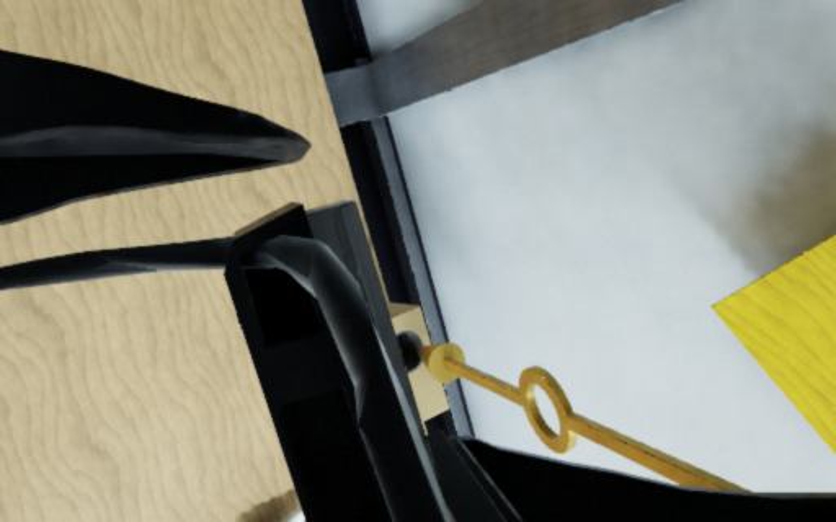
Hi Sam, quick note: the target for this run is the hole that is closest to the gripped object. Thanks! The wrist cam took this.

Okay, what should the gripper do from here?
Tilt the gripped object's tail end 5° toward the top of the picture and 8° further from the camera, pivoting on its leading end. Move the gripped object 2.6 mm toward the bottom of the picture and 4.5 mm nearer to the camera. Then slide it straight in.

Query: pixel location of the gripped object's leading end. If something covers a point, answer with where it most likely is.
(417,349)

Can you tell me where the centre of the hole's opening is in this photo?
(405,352)

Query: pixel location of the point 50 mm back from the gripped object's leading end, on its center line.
(463,370)

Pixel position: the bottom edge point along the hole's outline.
(401,371)

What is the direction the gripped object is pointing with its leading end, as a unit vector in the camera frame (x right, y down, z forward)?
[-0.35, -0.05, 0.93]

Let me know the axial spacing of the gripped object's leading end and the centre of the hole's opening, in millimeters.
2.4 mm

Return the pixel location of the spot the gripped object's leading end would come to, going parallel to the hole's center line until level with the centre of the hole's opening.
(415,348)
